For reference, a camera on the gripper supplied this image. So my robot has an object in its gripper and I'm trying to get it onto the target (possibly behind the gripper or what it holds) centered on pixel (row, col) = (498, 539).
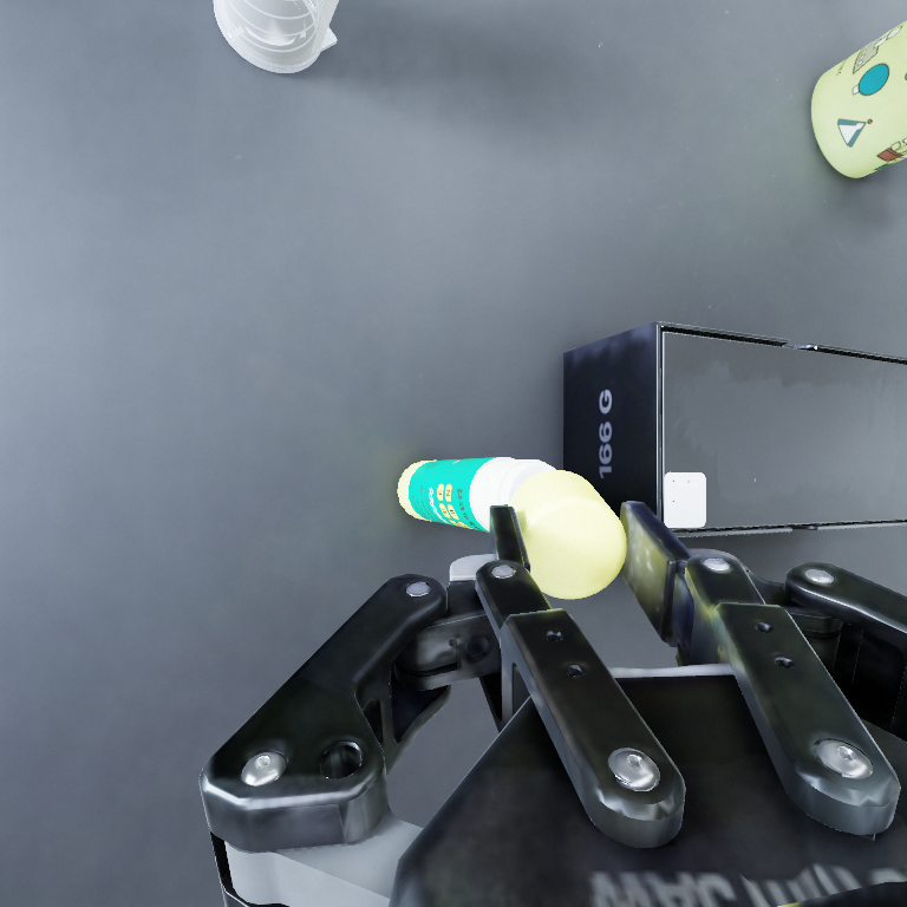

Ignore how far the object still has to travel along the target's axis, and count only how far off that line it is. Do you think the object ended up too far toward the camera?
Yes
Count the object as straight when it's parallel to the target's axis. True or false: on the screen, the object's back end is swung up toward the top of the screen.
False
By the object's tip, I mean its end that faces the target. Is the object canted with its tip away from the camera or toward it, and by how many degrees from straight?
Tip away from the camera, 22°
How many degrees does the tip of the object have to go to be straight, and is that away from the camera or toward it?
22°, toward the camera
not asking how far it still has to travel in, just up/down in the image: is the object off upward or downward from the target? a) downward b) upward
a
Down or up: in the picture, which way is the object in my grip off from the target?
down
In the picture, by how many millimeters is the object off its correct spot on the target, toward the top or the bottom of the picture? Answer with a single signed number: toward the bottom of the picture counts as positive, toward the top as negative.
+5.4 mm
